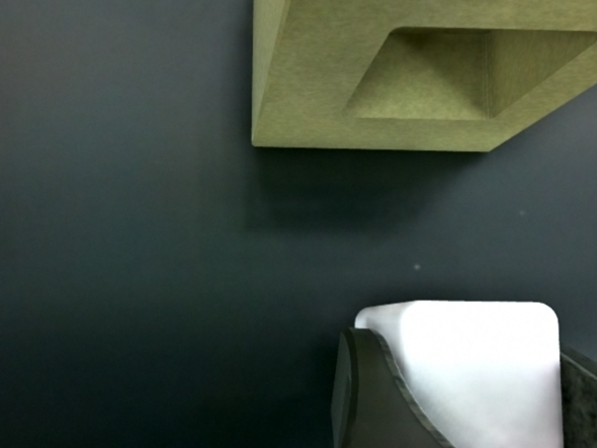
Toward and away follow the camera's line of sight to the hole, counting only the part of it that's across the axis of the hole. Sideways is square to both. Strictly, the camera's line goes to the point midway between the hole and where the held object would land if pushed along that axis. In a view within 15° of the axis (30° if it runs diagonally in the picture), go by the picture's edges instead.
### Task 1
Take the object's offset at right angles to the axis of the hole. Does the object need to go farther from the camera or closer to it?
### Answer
Closer to the camera, by 23.1 mm.
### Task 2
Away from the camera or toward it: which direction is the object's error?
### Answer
Away from the camera.
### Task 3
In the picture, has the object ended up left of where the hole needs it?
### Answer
Yes
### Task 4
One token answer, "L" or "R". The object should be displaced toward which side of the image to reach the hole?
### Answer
R
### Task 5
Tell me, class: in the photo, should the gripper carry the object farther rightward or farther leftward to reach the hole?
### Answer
It should carry it farther rightward.
